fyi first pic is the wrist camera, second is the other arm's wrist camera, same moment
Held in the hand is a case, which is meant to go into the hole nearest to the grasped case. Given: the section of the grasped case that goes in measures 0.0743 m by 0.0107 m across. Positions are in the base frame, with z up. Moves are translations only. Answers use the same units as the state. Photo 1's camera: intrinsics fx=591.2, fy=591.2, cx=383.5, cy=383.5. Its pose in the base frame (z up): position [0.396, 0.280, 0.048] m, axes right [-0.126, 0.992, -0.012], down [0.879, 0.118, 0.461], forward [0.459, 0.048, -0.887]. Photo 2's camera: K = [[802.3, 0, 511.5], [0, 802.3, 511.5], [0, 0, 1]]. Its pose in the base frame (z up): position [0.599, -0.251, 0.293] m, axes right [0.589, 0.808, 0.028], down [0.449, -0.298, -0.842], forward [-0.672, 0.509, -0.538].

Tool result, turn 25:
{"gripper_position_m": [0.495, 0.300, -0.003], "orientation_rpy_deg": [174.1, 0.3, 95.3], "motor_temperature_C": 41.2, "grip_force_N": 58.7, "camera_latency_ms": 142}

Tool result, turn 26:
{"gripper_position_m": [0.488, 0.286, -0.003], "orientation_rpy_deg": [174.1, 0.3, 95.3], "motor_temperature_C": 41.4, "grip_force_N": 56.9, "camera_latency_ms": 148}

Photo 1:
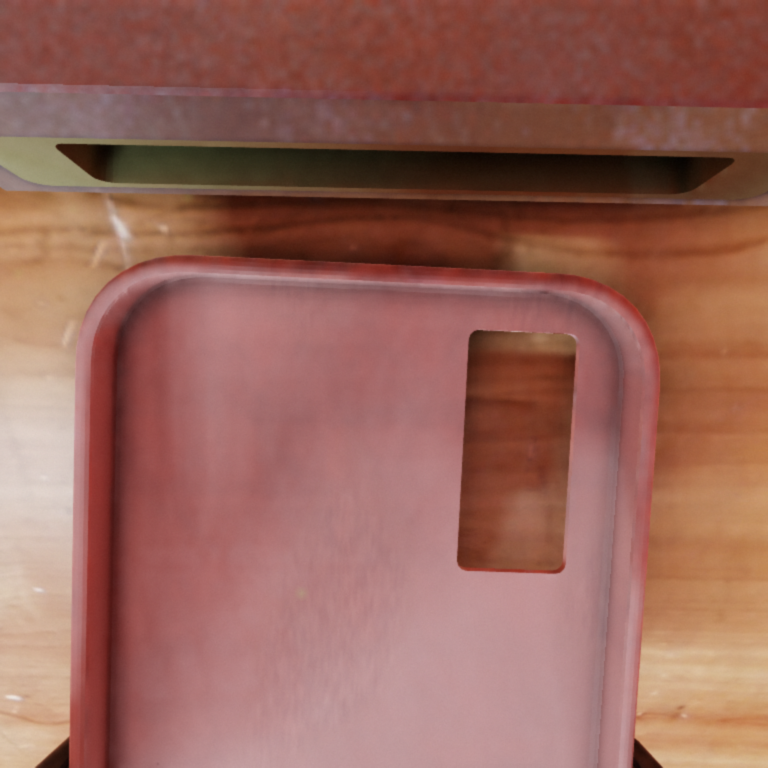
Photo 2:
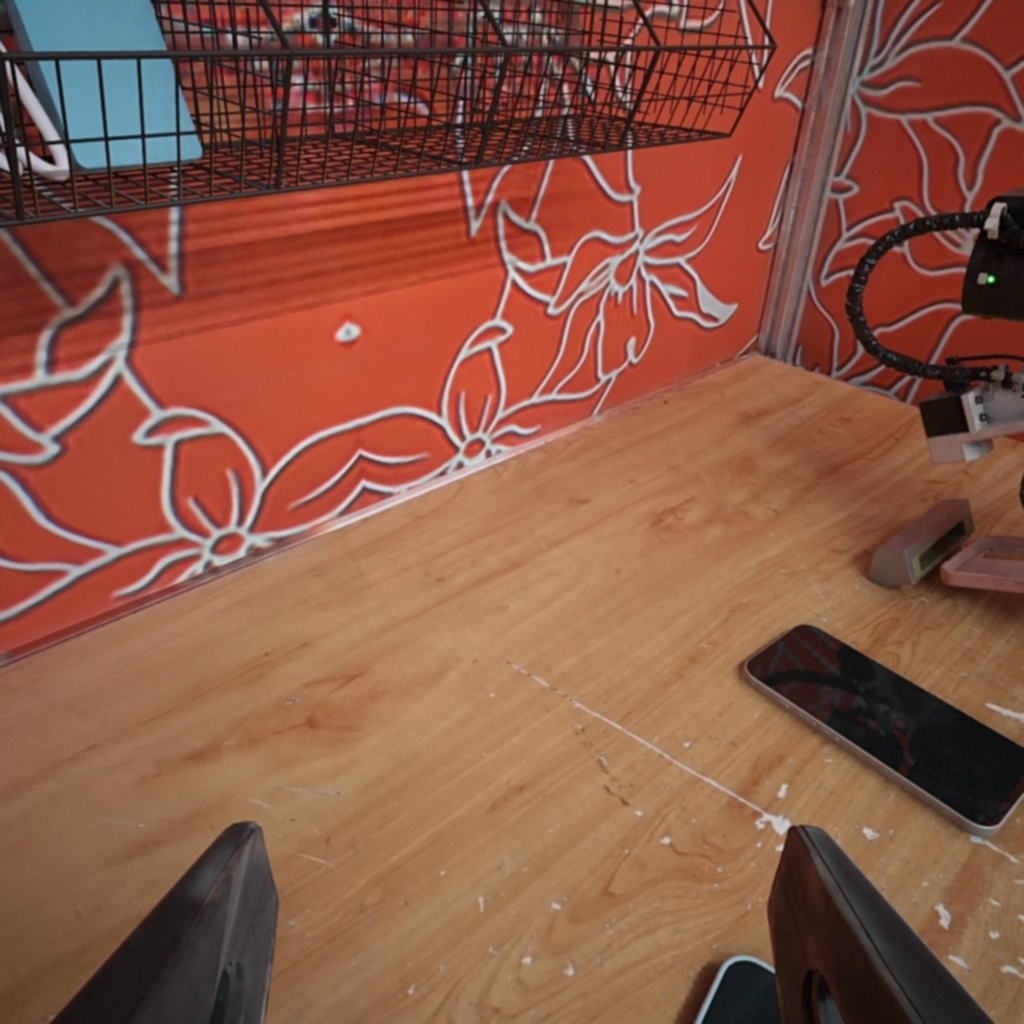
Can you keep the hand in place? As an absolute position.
[0.488, 0.286, -0.003]
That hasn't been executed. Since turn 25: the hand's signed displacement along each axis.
[-0.007, -0.014, 0.000]
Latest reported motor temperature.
41.4 C
